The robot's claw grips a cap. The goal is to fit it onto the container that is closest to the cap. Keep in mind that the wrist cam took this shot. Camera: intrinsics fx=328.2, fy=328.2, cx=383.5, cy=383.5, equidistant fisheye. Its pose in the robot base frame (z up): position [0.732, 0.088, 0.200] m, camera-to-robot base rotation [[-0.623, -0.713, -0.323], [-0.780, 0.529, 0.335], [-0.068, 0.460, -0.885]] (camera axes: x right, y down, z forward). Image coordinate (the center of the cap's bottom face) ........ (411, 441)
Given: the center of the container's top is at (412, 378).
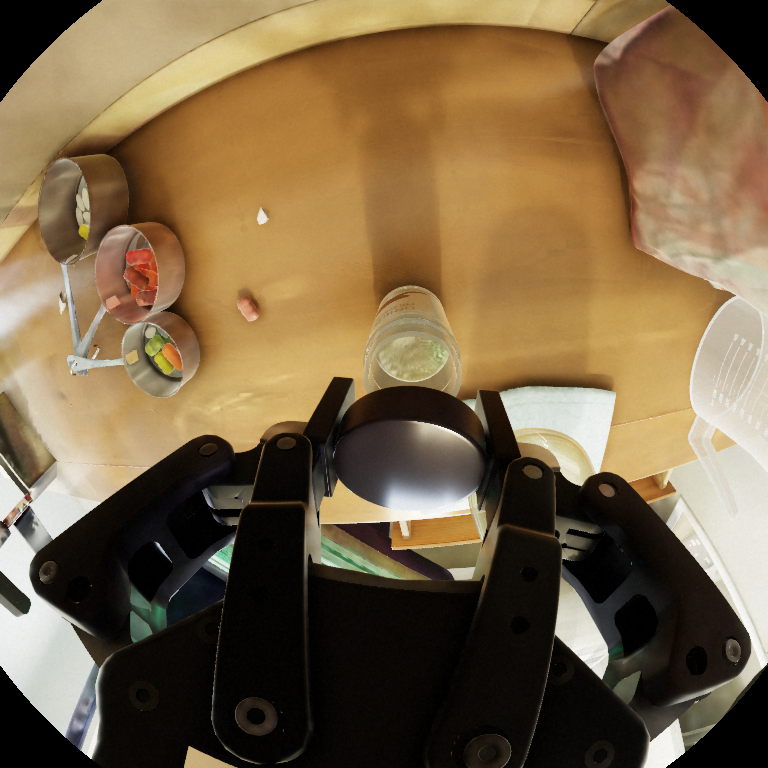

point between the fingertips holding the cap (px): (414, 406)
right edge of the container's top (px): (462, 377)
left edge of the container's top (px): (362, 379)
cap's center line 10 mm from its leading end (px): (409, 468)
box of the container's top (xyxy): [363, 331, 462, 420]
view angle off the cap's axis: 49 degrees
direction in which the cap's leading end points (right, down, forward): [0.13, -0.62, 0.77]
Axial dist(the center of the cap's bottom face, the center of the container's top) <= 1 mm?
no
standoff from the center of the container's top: 34 mm
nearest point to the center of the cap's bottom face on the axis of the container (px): (413, 430)
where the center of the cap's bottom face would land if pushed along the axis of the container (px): (411, 388)
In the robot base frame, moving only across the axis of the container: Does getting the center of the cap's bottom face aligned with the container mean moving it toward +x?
yes
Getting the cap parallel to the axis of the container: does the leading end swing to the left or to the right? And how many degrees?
left, 4 degrees
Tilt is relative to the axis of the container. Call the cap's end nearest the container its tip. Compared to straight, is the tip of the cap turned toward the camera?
Yes
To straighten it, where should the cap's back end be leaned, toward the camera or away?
It should be leaned toward the camera.
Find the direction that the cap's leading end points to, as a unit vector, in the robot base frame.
[0.12, -0.17, -0.98]
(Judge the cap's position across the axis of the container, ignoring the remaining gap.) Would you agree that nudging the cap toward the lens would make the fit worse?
No
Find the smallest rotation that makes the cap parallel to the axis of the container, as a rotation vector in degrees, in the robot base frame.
[10, 7, 0]
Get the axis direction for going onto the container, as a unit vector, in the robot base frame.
[0.00, 0.00, -1.00]
